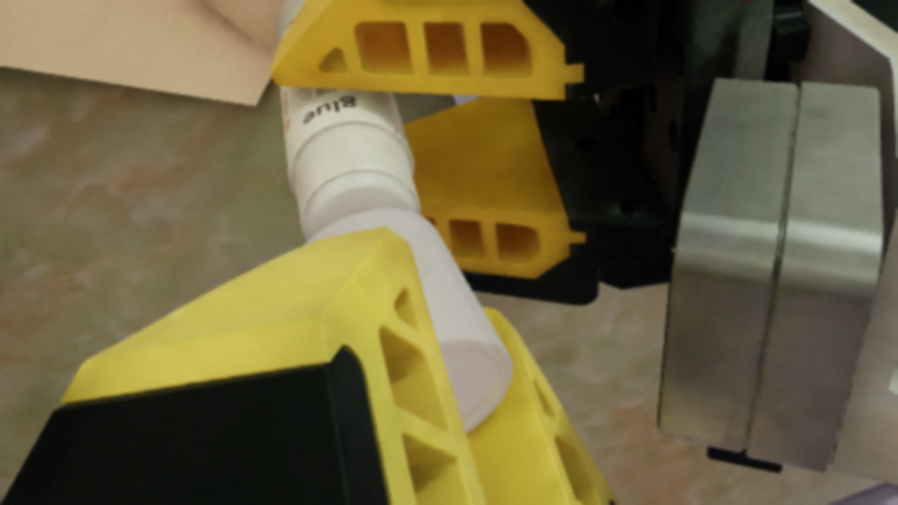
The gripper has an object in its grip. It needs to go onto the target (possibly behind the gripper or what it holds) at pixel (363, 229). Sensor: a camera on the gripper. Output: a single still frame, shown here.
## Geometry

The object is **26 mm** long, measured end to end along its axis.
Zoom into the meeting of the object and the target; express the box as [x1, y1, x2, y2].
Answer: [140, 0, 540, 400]
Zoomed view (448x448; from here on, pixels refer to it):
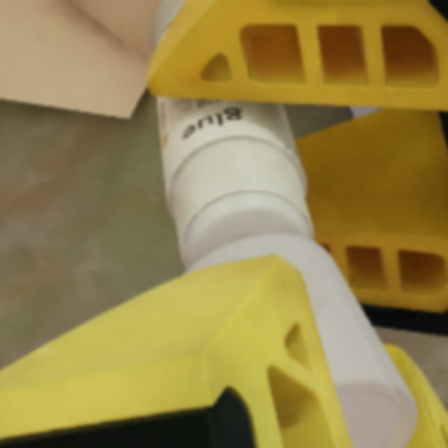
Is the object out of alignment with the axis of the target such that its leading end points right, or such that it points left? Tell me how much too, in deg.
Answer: 11° left
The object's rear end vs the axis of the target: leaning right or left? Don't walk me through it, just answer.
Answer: Right
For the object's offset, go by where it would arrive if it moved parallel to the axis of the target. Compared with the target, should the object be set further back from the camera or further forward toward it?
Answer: Further back
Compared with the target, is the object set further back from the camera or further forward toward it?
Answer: Further forward
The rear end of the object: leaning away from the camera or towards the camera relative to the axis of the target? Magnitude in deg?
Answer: 8° away
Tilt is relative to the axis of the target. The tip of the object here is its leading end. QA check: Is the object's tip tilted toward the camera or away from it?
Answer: The tip is tilted 8° toward the camera.
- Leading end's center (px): x=251, y=303
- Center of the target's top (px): x=249, y=257
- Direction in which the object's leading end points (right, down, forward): [-0.38, -0.67, 0.63]
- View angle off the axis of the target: 37°
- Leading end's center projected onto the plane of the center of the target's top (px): x=235, y=212
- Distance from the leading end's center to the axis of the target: 9 mm
